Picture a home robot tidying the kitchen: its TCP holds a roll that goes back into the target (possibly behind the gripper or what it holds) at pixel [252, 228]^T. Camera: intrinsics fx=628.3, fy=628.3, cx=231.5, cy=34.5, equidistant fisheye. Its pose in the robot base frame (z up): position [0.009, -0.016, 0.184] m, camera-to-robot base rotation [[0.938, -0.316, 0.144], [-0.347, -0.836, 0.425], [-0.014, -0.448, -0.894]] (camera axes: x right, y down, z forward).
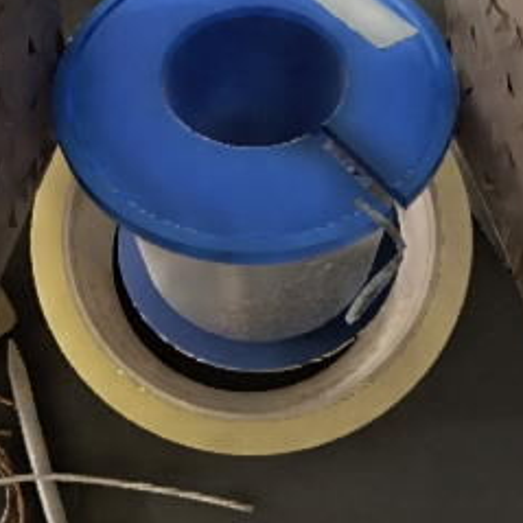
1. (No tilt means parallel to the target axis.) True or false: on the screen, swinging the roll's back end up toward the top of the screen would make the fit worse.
True
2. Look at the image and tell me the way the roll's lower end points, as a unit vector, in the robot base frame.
[-0.08, -0.32, -0.95]
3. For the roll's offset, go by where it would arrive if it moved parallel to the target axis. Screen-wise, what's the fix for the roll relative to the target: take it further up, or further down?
Take it further up on the screen.
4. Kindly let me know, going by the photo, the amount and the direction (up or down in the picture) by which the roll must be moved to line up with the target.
Up, 5.1 mm
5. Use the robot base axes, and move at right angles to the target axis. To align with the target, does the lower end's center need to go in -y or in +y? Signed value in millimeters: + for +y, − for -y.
+5.1
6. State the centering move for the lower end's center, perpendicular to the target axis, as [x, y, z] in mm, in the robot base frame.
[1.1, 5.1, 0.0]
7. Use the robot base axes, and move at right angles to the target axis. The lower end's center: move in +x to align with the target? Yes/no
Yes
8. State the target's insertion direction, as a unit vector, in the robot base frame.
[0.00, 0.00, -1.00]
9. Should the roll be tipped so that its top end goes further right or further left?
right
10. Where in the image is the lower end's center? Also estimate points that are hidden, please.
[259, 237]
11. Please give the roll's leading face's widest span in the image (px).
280 px
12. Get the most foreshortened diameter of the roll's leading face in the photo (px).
245 px
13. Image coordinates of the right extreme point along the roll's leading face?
[398, 230]
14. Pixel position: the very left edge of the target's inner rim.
[68, 225]
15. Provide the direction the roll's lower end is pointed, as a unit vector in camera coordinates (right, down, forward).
[0.05, 0.71, 0.70]
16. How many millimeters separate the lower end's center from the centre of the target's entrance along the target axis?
Can't tell exactly when looking along the axis: roughly 10 to 25 mm. A look from the side would help.
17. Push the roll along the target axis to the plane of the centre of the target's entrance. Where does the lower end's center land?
[256, 252]
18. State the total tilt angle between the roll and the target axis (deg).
19°
